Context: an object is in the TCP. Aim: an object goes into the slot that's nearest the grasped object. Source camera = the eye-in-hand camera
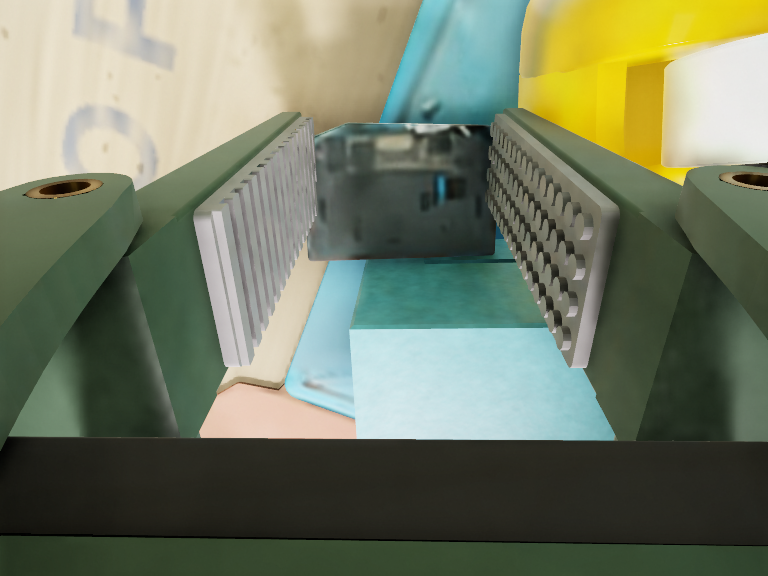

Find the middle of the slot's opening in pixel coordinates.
(522, 260)

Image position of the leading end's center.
(402, 258)

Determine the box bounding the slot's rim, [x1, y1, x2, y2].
[423, 257, 624, 264]

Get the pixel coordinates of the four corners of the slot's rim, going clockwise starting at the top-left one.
(423, 260), (620, 257), (624, 260), (424, 264)

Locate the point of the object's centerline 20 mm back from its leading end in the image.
(401, 178)

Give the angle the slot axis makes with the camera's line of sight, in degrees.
71°

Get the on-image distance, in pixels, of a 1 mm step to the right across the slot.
4.1

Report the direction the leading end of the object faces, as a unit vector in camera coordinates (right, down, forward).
[0.02, 0.96, 0.29]

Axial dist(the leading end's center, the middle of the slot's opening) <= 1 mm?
yes

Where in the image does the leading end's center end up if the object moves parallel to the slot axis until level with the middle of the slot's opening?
(402, 260)

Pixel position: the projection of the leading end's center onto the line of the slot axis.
(522, 258)

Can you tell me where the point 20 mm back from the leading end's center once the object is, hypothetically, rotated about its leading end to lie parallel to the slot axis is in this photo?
(400, 179)

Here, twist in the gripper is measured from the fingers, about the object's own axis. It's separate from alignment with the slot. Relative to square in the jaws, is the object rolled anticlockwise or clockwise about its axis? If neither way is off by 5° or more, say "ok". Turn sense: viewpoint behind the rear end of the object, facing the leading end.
anticlockwise

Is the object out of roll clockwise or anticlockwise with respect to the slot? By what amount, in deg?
anticlockwise, 8°

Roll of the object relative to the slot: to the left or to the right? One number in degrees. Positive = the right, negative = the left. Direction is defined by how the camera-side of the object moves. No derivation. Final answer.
8

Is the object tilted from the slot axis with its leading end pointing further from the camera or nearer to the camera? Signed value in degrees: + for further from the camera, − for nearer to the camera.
-6

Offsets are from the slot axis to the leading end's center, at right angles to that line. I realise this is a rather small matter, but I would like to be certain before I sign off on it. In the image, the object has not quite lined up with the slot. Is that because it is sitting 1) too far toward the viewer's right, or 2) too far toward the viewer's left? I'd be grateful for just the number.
2

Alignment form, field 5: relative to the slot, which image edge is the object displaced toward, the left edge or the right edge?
Left edge
